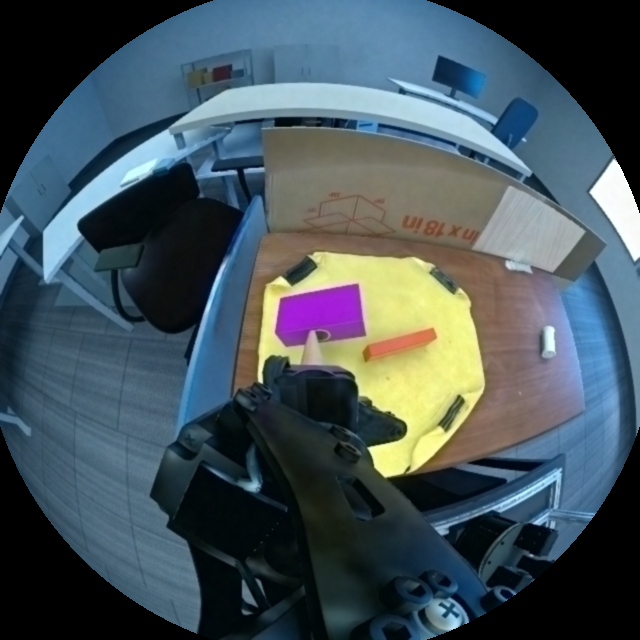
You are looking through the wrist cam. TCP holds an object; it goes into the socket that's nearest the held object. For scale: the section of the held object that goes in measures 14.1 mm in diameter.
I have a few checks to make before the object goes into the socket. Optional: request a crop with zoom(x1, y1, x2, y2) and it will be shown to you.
zoom(260, 300, 360, 400)
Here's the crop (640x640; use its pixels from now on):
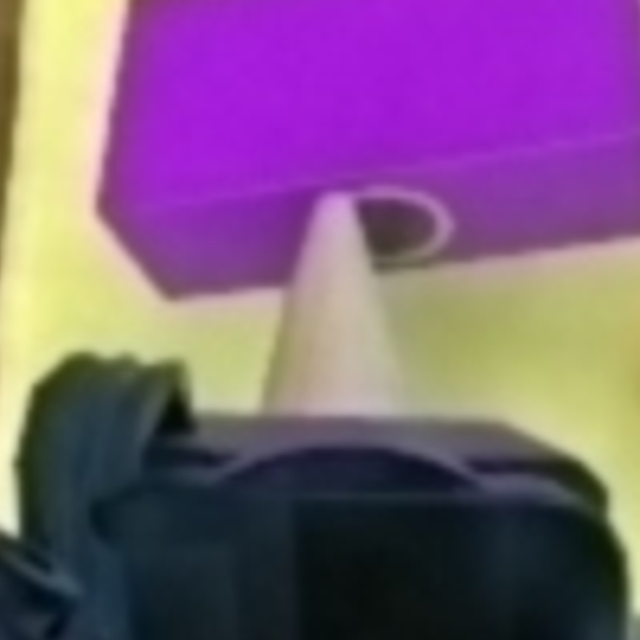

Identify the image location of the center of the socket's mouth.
[384, 227]

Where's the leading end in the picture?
[335, 194]

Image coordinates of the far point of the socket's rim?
[383, 255]

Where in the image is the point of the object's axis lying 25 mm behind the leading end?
[329, 377]

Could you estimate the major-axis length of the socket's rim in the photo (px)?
109 px

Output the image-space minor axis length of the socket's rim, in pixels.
58 px

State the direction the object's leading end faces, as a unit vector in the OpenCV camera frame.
[0.02, -0.89, 0.46]

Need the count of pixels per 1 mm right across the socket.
7.4

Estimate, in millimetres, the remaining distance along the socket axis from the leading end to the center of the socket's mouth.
0.2 mm

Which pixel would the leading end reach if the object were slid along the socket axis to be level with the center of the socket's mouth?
[335, 192]

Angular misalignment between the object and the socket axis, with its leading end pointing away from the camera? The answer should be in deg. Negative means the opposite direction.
-9

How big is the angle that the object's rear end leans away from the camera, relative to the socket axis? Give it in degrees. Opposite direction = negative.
9

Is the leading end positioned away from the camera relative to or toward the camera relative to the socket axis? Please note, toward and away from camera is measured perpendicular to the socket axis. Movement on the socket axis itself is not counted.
toward

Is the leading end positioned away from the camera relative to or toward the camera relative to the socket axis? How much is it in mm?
toward, 7.9 mm
